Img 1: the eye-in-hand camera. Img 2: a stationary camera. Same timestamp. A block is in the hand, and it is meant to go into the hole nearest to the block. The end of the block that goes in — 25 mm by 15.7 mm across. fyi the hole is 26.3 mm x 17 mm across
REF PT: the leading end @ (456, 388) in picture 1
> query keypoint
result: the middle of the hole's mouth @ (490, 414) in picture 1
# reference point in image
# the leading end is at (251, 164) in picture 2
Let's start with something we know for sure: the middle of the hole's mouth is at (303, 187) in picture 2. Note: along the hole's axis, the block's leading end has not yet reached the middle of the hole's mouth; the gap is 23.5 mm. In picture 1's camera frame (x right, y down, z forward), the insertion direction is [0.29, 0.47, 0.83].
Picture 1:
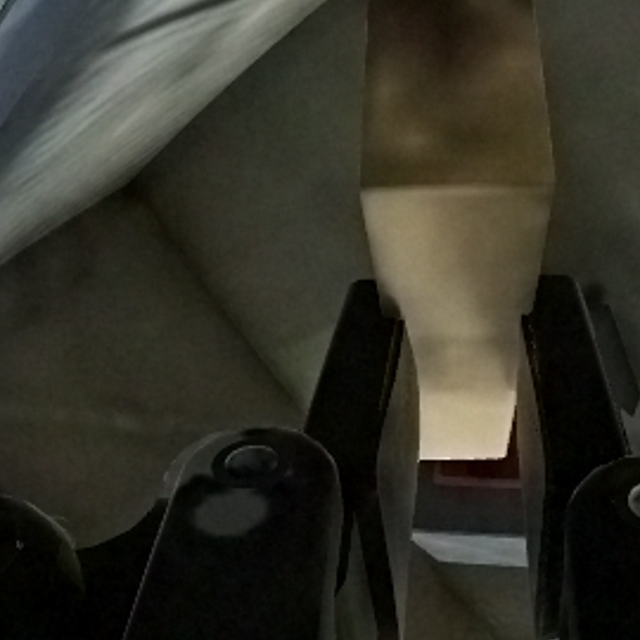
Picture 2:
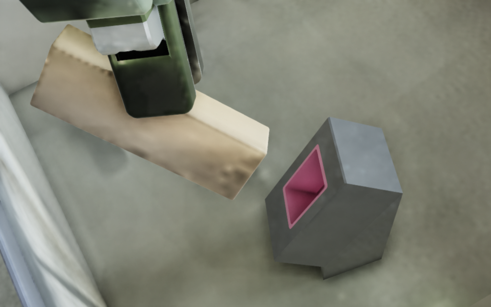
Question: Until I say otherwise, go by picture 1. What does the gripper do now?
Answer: Swing the block's tail end 16 degrees left and 6 degrees up in the image, pivoting on its leading end. Roll it 9 degrees clockwise, as seen from its tail end. Move the block 0.7 mm left and 6.0 mm up in the image. Then slide it straight in.
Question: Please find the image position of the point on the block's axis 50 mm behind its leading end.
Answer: (442, 225)
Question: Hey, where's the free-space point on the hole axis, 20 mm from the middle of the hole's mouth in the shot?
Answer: (458, 366)
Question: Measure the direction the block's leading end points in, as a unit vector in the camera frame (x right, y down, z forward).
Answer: [0.01, 0.40, 0.92]
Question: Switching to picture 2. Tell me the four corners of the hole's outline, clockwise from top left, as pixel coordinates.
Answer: (316, 148), (325, 186), (291, 225), (284, 188)
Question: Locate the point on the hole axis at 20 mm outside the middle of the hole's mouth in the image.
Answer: (254, 179)
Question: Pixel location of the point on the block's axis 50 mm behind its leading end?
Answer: (119, 100)
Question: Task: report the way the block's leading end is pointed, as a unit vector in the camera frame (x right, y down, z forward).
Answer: [0.88, 0.43, 0.23]
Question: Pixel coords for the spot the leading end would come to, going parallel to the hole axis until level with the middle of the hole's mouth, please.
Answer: (310, 175)
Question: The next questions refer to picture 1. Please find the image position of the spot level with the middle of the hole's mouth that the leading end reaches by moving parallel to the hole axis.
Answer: (494, 442)
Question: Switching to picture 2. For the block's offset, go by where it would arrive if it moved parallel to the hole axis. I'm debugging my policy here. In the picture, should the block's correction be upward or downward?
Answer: Downward
